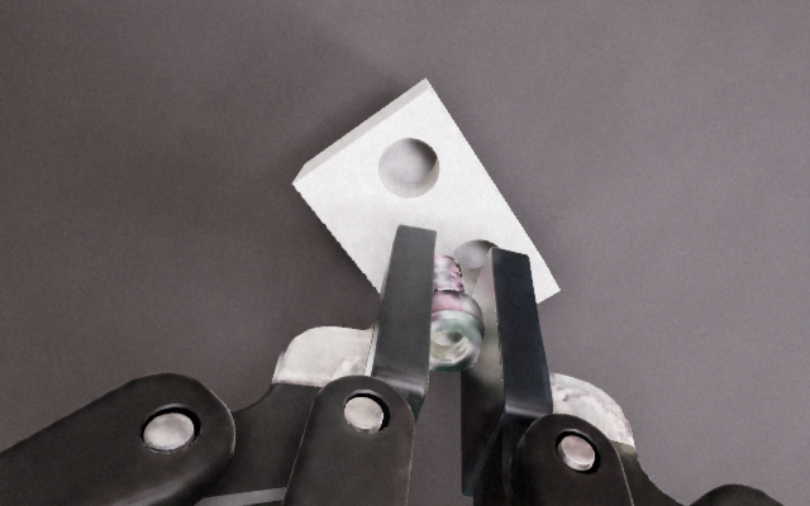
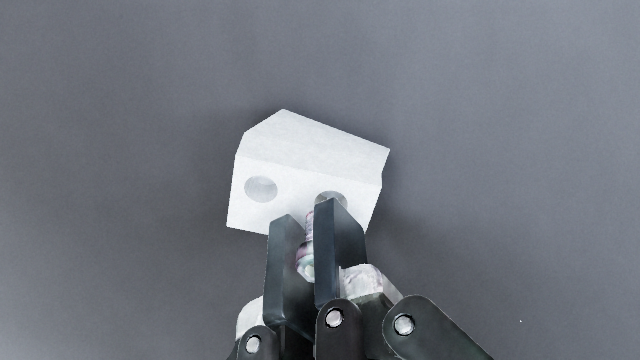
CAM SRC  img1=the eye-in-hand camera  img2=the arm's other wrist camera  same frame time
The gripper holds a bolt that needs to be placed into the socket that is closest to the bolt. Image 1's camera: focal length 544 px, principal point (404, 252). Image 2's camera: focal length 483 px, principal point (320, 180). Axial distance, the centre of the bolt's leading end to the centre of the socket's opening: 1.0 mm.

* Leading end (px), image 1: (441, 272)
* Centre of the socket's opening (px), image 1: (477, 265)
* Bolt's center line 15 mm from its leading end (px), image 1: (445, 315)
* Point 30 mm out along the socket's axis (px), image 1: (501, 351)
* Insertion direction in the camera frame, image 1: [0.00, -0.40, 0.91]
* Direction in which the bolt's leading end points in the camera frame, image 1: [0.01, -0.48, 0.88]
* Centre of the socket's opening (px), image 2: (330, 204)
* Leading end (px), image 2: (317, 218)
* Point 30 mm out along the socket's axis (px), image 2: (325, 267)
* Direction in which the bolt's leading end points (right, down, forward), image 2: [0.02, -0.63, 0.78]
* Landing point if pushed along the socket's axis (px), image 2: (317, 216)
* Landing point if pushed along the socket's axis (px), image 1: (441, 269)

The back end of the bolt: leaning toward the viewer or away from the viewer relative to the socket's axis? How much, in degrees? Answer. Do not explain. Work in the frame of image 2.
4 deg away

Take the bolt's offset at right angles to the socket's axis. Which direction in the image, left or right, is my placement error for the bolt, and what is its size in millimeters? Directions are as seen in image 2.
Left, 4 mm

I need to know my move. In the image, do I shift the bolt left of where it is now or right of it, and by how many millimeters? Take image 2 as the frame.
Right of it, 4 mm

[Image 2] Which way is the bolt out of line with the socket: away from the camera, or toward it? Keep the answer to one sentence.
It is out of line away from the camera.

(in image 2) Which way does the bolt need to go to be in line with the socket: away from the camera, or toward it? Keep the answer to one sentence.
It needs to go toward the camera.
